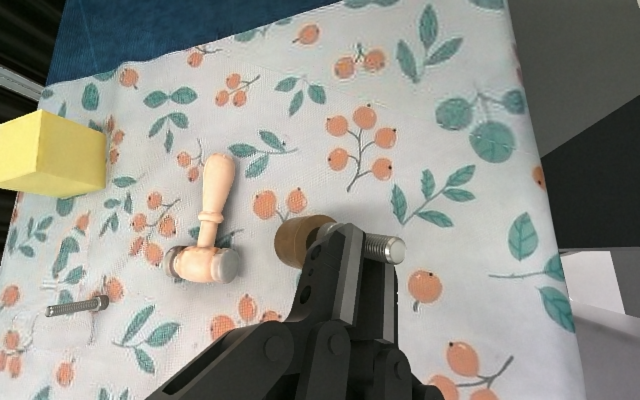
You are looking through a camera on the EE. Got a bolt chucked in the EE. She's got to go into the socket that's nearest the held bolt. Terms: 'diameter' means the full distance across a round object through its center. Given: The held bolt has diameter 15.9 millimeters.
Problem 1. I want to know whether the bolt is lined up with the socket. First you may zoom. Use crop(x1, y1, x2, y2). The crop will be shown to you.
crop(230, 170, 430, 370)
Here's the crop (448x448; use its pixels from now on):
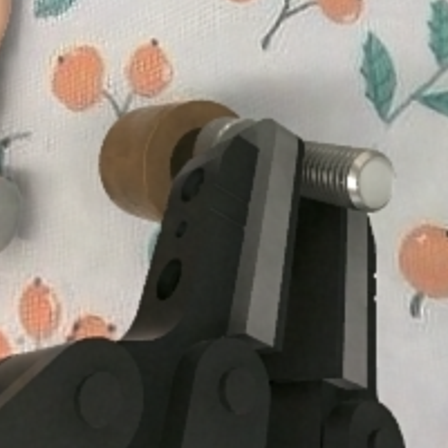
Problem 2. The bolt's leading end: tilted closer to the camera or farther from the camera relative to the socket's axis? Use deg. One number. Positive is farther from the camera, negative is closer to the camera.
3
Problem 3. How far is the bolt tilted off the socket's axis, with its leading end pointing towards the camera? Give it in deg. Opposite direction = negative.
-3
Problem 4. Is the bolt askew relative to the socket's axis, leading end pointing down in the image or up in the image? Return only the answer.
Up
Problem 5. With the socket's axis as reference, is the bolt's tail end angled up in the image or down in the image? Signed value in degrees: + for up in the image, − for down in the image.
-4
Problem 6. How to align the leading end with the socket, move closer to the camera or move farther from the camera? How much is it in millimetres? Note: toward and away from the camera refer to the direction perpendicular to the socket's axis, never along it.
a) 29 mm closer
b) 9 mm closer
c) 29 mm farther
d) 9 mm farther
d
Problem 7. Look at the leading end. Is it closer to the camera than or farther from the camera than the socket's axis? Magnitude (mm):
Closer, 9 mm
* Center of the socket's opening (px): (204, 165)
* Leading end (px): (222, 151)
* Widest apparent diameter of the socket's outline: 78 px
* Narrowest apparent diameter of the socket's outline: 67 px
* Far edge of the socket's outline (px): (236, 167)
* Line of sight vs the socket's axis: 29 degrees
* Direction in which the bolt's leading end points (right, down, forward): [-0.44, 0.04, 0.90]
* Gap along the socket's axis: 24 mm
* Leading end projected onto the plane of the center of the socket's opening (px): (176, 150)
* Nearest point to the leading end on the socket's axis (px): (254, 169)
